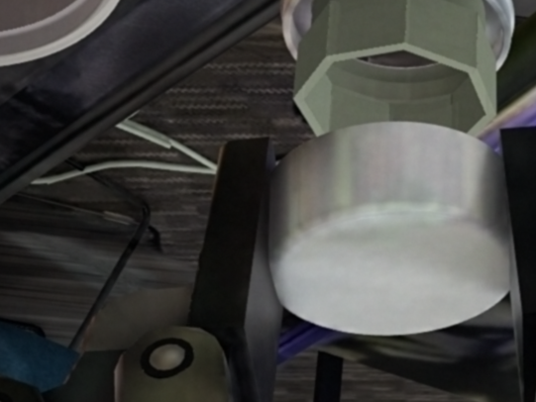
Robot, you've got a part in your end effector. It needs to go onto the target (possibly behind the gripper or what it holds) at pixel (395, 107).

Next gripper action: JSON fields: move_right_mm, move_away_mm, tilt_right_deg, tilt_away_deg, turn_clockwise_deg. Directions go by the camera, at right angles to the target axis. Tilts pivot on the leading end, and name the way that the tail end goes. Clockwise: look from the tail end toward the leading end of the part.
{"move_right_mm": 0.2, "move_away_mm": -1.6, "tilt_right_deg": -5, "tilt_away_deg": 1, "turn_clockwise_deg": 0}
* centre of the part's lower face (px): (389, 194)
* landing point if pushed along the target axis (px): (393, 113)
